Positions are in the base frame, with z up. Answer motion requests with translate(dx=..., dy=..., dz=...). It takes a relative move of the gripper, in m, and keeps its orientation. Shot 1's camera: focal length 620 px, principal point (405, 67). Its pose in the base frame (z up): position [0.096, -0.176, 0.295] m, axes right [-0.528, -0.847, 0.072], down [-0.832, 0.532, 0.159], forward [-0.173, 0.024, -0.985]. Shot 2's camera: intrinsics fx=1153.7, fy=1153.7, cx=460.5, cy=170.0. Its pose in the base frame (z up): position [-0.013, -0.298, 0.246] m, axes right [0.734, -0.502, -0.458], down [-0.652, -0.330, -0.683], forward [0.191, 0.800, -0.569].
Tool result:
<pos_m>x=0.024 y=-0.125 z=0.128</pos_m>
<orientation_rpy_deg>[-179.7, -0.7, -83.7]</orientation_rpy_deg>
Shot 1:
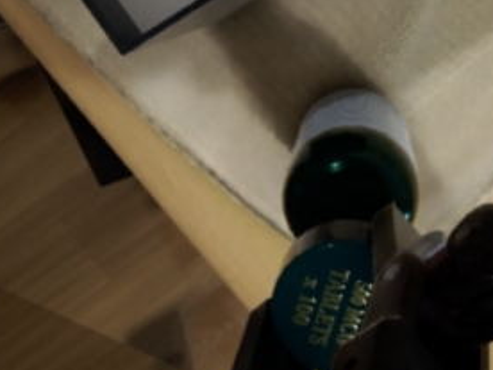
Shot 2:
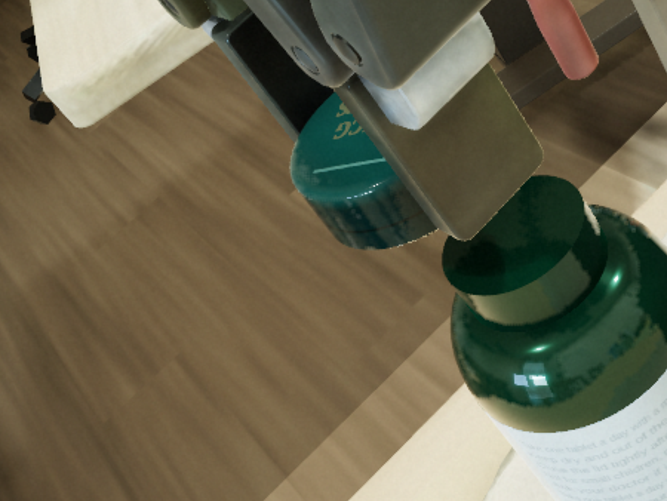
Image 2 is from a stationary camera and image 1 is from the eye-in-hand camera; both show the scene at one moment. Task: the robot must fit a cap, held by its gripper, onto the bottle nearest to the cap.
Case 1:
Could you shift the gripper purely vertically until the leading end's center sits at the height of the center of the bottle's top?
translate(dx=0.000, dy=0.000, dz=-0.022)
